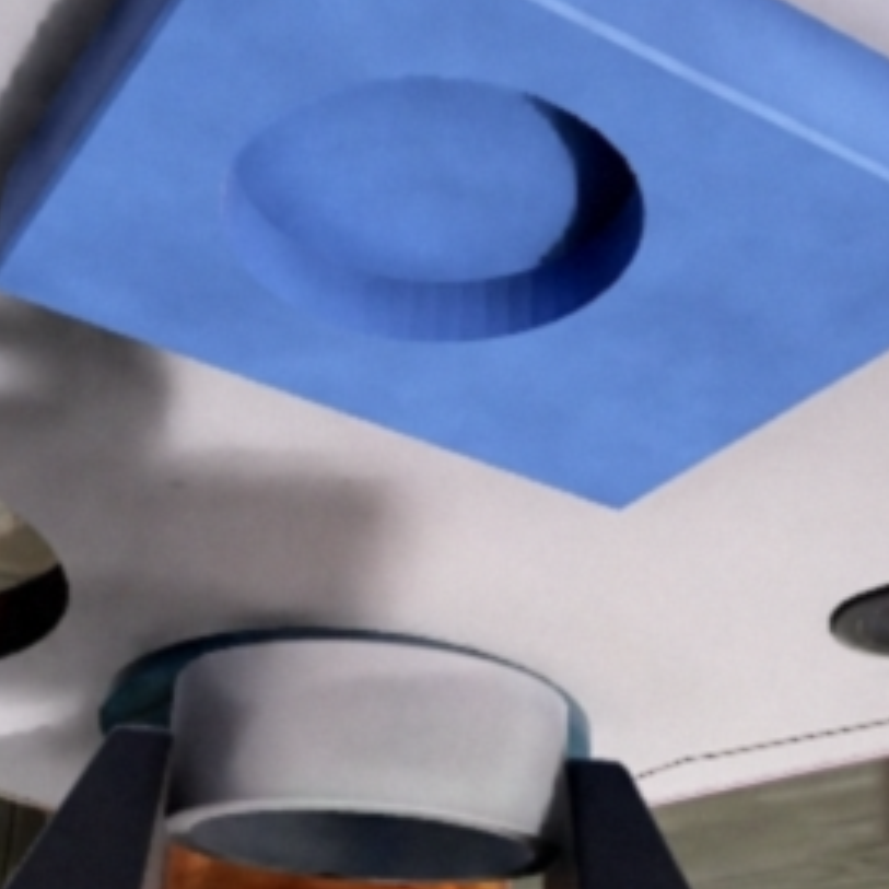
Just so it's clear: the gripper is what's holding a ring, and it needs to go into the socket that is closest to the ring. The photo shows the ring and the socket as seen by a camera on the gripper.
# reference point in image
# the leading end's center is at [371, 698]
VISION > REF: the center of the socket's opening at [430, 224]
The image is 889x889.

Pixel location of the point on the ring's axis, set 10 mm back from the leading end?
[360, 844]
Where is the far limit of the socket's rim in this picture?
[421, 341]
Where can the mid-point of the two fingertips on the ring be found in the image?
[395, 764]
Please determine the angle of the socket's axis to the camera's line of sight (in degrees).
52
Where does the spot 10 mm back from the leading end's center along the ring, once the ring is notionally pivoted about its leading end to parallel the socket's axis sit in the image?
[361, 841]
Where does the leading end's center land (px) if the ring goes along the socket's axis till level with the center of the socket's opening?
[396, 313]
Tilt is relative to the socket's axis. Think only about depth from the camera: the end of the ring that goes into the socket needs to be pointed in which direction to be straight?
Away from the camera
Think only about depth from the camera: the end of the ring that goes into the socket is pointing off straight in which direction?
Toward the camera
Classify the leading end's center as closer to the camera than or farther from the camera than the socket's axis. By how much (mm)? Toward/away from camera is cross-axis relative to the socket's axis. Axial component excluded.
11.8 mm farther
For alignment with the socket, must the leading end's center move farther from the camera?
No
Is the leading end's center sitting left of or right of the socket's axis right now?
Left
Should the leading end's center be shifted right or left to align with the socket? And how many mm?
2.2 mm right
